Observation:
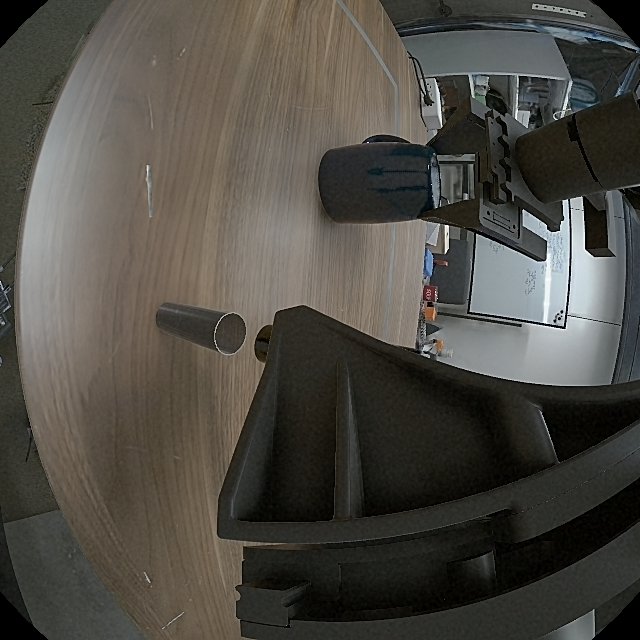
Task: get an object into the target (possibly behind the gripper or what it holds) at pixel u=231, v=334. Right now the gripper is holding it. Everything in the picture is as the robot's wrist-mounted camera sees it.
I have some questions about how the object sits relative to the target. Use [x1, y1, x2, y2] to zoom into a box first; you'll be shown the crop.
[190, 300, 300, 410]
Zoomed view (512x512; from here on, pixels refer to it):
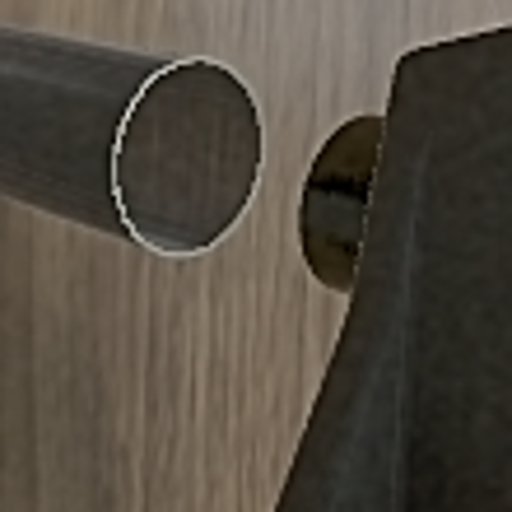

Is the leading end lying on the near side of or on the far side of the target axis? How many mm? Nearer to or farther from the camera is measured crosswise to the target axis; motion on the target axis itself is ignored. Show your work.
Leading end at (355, 202), target at (193, 158)
Gap along the axis ≈ 17.1 mm
Pushed straight in, it lands at (223, 169)
Its miss has a component of 32.1 px to the far side
Scale that way ≈ 7.69 px/mm
Offset = 32.1 / 7.69 = 4.2 mm
So: far side, 4.2 mm
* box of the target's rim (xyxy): [118, 63, 262, 252]
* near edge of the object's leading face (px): (299, 188)
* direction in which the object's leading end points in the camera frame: [-0.87, -0.15, 0.46]
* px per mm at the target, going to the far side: 7.9
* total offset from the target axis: 4.2 mm
